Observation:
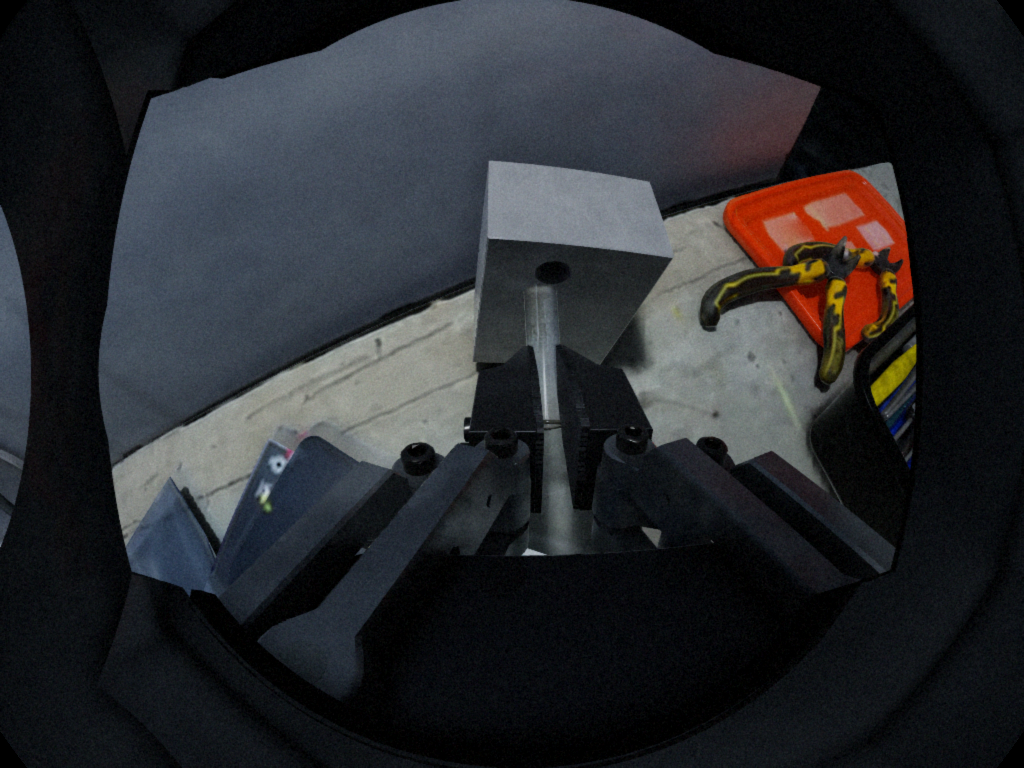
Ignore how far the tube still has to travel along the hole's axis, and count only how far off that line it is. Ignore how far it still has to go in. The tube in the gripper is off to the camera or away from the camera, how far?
Away from the camera, 8 mm.
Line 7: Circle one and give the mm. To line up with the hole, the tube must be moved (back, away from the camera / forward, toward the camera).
Forward, toward the camera, 8 mm
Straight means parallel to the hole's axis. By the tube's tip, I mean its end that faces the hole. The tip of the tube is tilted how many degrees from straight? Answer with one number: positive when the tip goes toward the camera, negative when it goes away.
+7°
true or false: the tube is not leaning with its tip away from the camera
true
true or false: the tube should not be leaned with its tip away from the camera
false
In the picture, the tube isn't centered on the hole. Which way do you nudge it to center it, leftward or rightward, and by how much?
Rightward, 5 mm
